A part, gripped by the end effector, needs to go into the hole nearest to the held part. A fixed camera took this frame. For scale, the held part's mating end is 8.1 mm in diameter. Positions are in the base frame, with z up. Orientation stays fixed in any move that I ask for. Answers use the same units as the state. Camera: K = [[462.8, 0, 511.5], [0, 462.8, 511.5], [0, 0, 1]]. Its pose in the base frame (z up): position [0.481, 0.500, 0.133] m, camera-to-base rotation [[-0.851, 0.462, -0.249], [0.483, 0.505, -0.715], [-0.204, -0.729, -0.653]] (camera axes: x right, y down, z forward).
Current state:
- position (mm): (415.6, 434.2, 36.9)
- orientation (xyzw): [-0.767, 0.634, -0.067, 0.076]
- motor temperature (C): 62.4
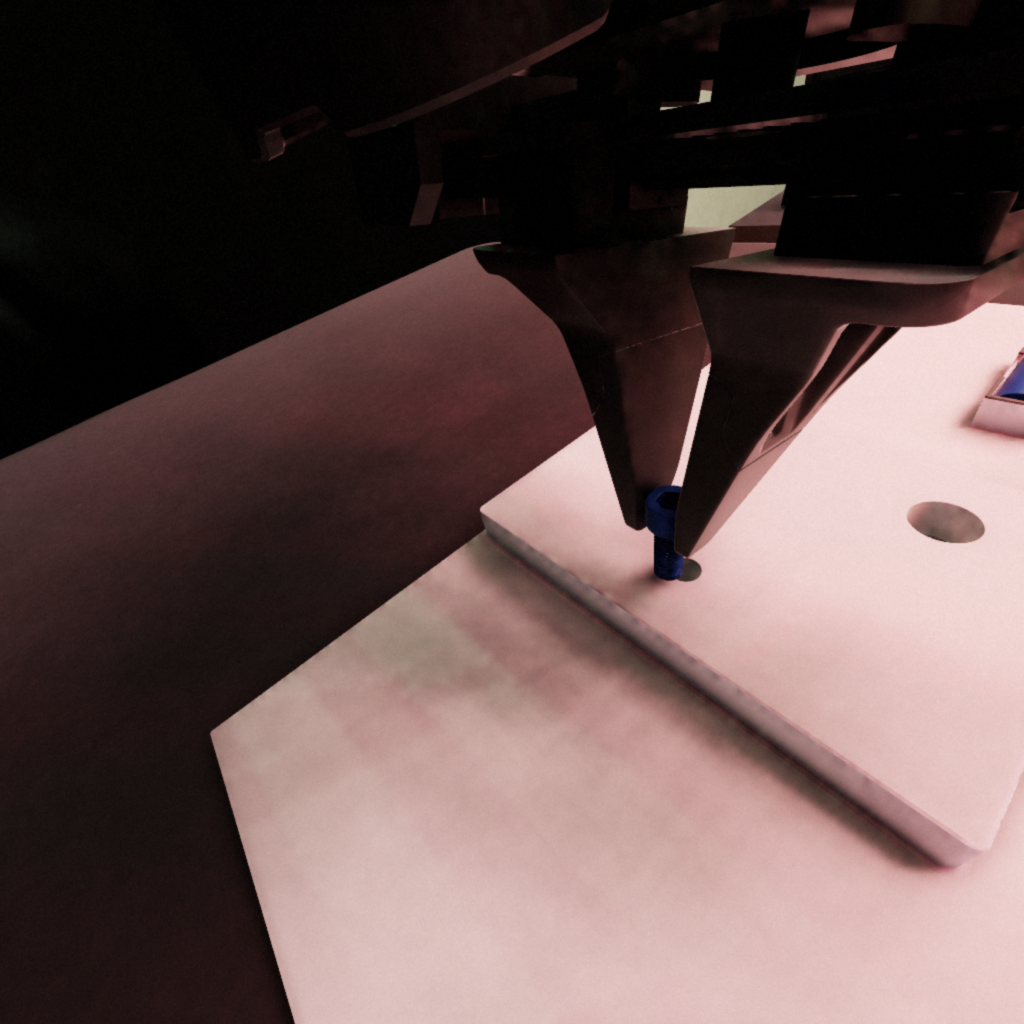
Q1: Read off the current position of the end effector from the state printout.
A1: (415.6, 434.2, 36.9)
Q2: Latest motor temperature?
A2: 62.4 C
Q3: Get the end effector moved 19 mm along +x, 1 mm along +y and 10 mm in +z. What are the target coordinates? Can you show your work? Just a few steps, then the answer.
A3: Now at (415.6, 434.2, 36.9)
Move by (19.0, 1.0, 10.0)
x: 415.6 + 19.0 = 434.6
y: 434.2 + 1.0 = 435.2
z: 36.9 + 10.0 = 46.9
Final answer: (434.6, 435.2, 46.9)
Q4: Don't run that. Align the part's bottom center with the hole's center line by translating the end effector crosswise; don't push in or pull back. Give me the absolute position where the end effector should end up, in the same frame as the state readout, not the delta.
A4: (411.3, 436.6, 36.9)
